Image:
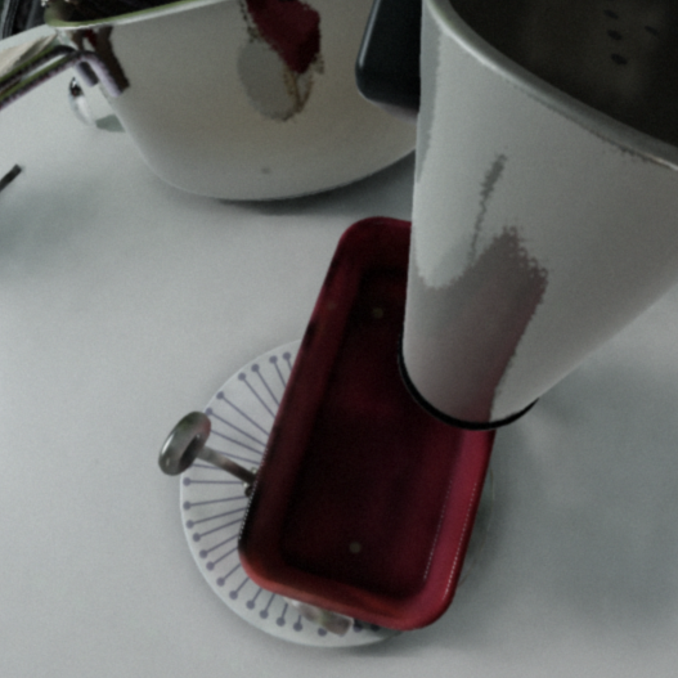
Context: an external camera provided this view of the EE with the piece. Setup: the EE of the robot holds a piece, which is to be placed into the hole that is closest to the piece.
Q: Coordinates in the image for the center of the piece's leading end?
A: (473, 356)
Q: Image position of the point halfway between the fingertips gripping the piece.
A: (571, 172)
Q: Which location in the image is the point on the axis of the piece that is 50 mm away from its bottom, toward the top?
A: (538, 232)
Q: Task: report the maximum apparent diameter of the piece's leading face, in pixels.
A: 152 px
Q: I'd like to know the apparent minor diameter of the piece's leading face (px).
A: 140 px
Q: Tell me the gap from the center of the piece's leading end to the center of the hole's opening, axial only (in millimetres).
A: 6.9 mm
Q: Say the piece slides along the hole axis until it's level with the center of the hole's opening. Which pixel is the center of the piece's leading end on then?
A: (469, 367)
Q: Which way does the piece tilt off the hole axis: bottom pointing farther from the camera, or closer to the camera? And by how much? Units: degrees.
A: Farther, 4°
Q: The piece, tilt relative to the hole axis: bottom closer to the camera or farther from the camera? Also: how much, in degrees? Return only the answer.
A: Farther, 4°
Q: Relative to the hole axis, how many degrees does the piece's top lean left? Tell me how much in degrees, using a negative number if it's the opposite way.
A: -2
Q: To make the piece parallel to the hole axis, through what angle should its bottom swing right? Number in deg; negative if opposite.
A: 2
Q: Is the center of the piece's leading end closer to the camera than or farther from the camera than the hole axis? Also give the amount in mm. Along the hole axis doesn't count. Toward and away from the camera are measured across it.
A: Farther, 10.9 mm
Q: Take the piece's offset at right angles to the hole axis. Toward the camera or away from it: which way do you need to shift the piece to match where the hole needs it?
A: Toward
